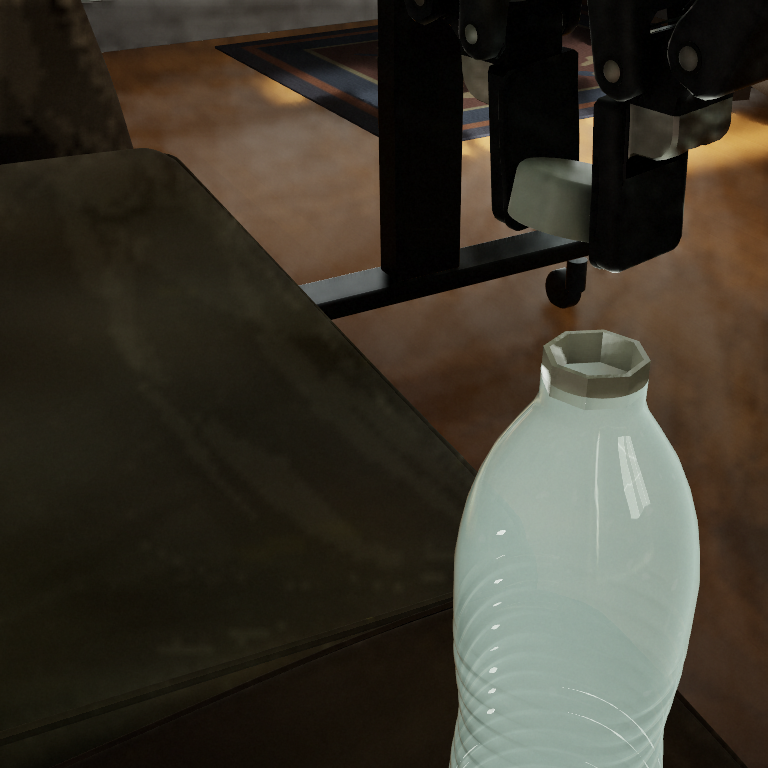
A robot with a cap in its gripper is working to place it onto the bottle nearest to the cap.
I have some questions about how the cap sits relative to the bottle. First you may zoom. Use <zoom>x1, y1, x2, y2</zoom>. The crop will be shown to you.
<zoom>370, 90, 740, 460</zoom>
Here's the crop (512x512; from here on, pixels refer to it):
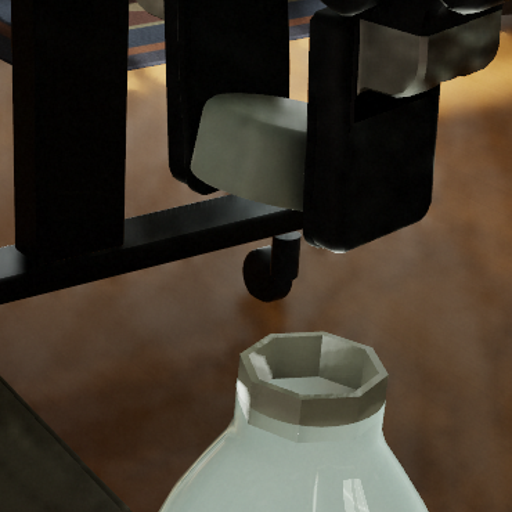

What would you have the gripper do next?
Tilt the cap's top 9° left and 8° to the near side, pivoting on its leading end. Move the cap 8 mm right and 8 mm to the near side. Then slide it straight on.

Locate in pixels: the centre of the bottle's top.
(313, 363)

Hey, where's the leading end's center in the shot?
(278, 185)

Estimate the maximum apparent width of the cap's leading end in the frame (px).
182 px

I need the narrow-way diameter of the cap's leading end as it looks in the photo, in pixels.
41 px

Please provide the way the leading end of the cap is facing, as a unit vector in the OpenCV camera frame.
[-0.16, 0.91, 0.39]

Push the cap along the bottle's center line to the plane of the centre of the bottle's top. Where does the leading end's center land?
(267, 339)
